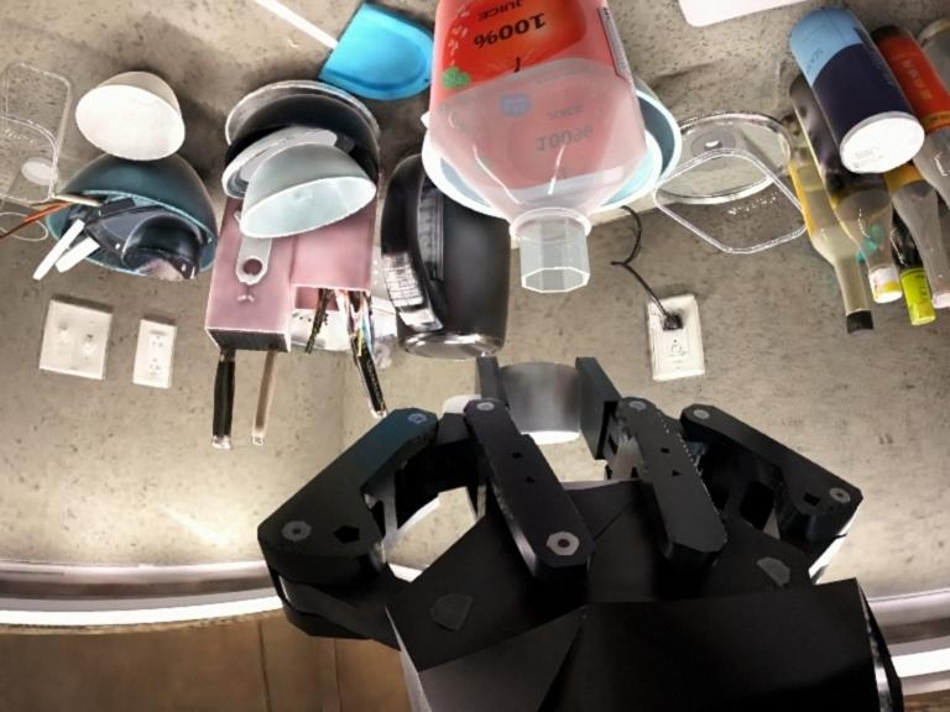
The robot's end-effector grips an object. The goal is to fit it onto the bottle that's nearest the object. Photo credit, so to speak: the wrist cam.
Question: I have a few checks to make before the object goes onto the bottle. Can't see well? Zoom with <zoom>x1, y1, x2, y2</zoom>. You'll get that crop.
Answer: <zoom>350, 210, 660, 520</zoom>
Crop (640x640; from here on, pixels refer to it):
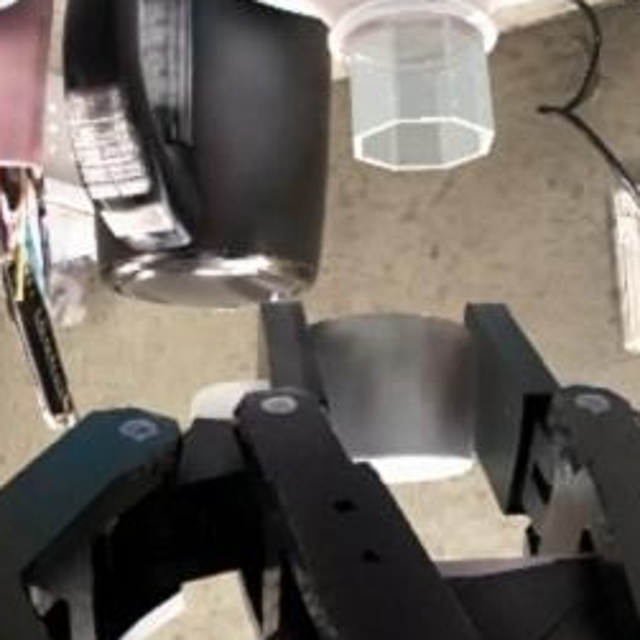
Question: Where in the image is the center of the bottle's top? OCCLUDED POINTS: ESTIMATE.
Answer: (422, 145)
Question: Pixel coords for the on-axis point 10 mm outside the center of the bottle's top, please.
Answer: (425, 197)
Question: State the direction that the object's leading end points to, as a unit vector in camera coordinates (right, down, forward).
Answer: [0.00, -0.95, 0.31]
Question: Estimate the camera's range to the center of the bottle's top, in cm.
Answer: 17.8 cm
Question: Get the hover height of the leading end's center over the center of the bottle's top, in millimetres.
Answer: 34.8 mm
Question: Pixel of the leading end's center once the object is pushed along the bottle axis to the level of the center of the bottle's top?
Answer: (371, 153)
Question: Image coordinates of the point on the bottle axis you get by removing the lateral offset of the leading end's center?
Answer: (432, 333)
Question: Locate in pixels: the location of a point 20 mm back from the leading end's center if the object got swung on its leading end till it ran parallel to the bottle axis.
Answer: (381, 452)
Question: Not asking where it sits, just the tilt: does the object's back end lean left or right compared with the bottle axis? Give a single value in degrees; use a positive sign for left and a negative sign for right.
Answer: -1
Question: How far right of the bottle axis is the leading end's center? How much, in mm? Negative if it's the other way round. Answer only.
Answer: -9.5
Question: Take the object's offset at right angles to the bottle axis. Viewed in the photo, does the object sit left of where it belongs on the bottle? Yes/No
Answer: Yes
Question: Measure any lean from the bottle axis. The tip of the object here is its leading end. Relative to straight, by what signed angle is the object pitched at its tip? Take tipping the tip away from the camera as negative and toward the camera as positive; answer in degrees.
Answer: -5°
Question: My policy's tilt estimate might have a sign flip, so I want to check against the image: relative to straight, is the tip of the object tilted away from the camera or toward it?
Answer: The tip is tilted away from the camera.
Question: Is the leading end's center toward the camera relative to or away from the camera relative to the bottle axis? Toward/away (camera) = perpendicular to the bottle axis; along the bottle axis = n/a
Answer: Away
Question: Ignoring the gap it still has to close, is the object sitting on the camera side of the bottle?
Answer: No
